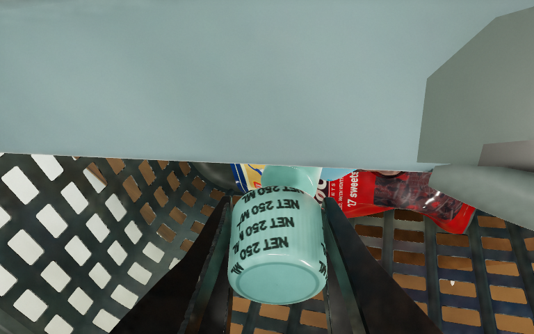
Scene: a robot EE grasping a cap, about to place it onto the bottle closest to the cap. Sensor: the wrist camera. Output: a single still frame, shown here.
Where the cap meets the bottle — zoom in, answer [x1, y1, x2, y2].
[200, 120, 390, 310]
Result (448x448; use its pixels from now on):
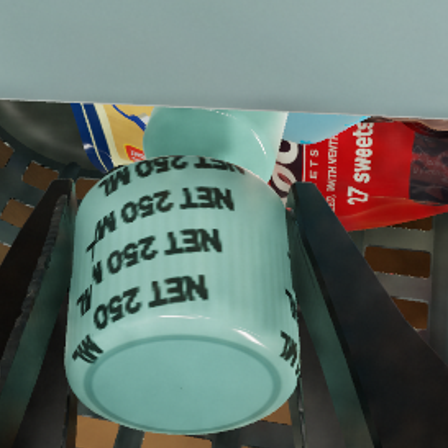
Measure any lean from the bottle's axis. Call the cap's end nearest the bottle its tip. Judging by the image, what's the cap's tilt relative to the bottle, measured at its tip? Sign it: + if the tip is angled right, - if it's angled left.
-14°
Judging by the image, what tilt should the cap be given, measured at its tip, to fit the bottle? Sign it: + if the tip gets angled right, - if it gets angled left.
14°
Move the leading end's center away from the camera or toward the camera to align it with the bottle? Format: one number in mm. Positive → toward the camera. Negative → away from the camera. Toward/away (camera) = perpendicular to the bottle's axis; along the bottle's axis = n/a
-4.8
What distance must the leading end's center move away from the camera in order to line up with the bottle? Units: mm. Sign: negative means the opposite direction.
4.8
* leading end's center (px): (181, 222)
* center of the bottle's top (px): (205, 159)
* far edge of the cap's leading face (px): (163, 282)
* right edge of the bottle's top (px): (270, 180)
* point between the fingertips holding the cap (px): (181, 212)
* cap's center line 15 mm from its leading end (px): (182, 302)
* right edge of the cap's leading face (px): (283, 235)
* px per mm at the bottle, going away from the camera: 3.8
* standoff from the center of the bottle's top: 18.9 mm
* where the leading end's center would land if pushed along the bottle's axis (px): (208, 140)
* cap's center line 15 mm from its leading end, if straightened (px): (156, 299)
